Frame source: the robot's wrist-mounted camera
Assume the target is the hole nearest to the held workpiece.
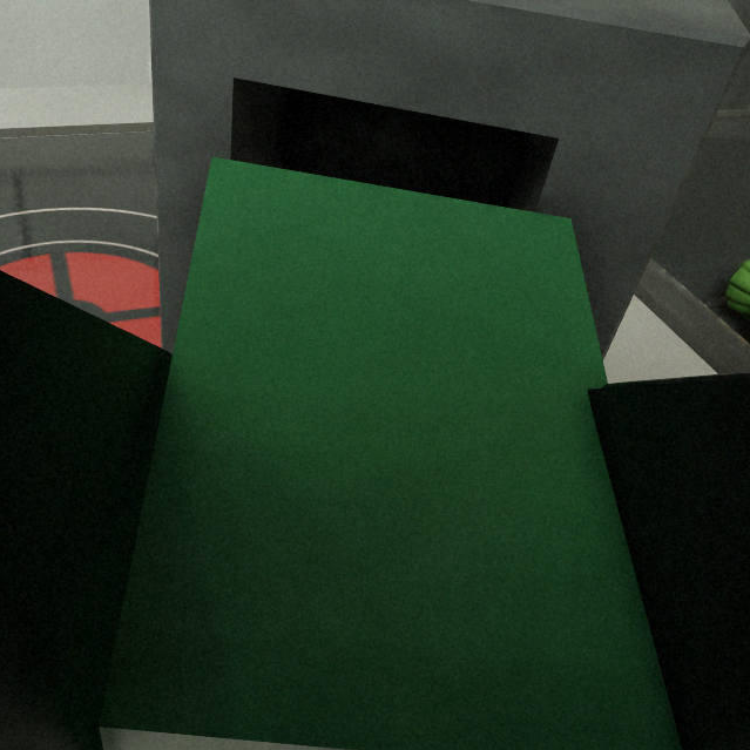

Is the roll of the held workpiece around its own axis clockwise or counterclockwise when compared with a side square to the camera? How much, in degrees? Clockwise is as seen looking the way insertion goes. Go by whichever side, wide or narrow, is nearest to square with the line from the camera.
Clockwise, 11°

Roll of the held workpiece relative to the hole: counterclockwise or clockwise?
Clockwise

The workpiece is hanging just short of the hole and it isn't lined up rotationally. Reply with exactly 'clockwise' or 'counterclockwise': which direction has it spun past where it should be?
clockwise

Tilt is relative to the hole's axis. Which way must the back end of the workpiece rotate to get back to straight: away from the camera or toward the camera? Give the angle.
Toward the camera, 11°

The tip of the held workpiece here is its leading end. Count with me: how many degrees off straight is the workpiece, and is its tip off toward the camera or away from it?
11 degrees, toward the camera.

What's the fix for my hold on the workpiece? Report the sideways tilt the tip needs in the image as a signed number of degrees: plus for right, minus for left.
12°

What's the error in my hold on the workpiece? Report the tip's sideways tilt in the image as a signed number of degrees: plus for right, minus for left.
-12°
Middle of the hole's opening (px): (358, 301)
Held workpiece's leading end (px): (340, 352)
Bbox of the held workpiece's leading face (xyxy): [186, 156, 571, 473]
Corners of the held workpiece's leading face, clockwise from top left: (211, 156), (571, 218), (420, 473), (186, 442)
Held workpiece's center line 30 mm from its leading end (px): (329, 698)
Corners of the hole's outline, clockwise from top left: (233, 77), (559, 138), (451, 466), (221, 413)
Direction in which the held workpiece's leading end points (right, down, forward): [0.05, -0.80, 0.60]
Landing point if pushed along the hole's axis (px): (357, 299)
